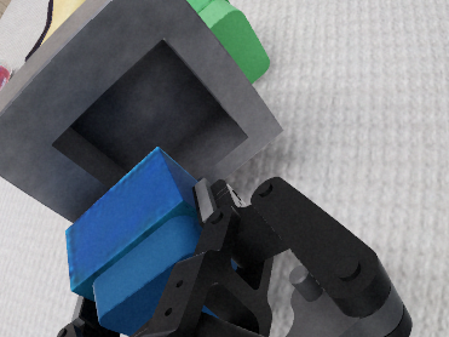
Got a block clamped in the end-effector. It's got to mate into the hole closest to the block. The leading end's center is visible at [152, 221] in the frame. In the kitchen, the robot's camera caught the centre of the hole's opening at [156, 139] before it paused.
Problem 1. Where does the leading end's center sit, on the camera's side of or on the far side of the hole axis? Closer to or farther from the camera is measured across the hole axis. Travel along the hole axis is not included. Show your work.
Leading end at [152, 221], hole at [156, 139]
Gap along the axis ≈ 4.1 mm
Pushed straight in, it lands at [151, 216]
Its miss has a component of 69.5 px away from the camera
Scale that way ≈ 1.64 px/mm
Offset = 69.5 / 1.64 = 42.4 mm
So: Far side

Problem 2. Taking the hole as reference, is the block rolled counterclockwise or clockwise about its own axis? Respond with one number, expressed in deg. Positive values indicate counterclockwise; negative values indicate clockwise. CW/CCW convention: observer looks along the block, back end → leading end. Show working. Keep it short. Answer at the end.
Across its leading end, its midline runs from [110, 256] to [199, 182]
Matched to the hole, that would run from [109, 255] to [200, 183]
So it's rolled about 1° counterclockwise
So: 1

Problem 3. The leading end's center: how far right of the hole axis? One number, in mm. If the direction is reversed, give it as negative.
-15.6

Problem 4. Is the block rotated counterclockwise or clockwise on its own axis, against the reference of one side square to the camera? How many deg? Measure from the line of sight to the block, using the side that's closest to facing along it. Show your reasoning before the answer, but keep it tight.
Across its leading end, its midline runs from [110, 256] to [199, 182]
Square to the camera, that would run from [95, 241] to [210, 201]
So it's rolled about 28° counterclockwise
So: Counterclockwise, 28°

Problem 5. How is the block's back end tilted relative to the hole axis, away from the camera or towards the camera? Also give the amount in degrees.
0°

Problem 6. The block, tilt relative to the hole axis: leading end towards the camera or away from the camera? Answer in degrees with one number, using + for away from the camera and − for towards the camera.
0

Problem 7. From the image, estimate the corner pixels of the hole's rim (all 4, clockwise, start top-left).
[50, 145], [164, 37], [248, 137], [150, 218]

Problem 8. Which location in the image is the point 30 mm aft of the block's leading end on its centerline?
[167, 265]

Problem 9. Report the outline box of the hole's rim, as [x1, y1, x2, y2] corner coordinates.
[50, 37, 248, 218]
